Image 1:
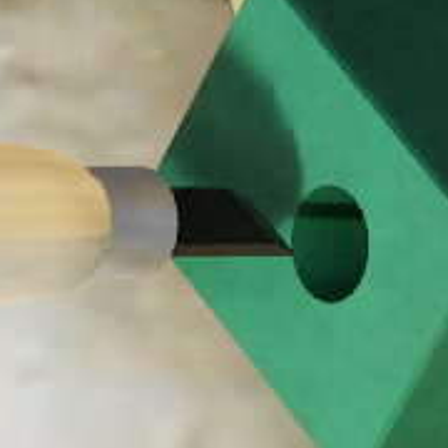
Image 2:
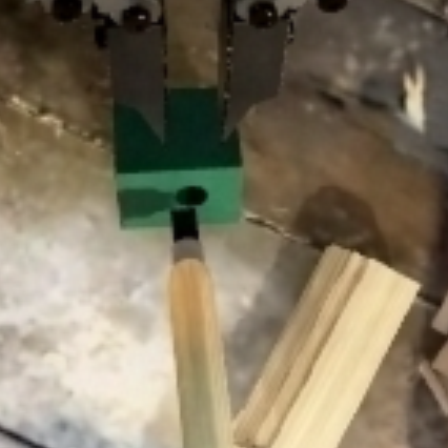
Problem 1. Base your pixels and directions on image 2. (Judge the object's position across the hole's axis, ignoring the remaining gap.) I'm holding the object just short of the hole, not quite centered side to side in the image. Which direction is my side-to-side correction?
Rightward.
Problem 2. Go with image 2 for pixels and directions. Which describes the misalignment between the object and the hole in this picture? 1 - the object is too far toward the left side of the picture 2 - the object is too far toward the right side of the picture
1
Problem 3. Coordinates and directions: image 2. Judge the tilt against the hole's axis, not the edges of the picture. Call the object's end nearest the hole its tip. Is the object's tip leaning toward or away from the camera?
It's leaning away from the camera.
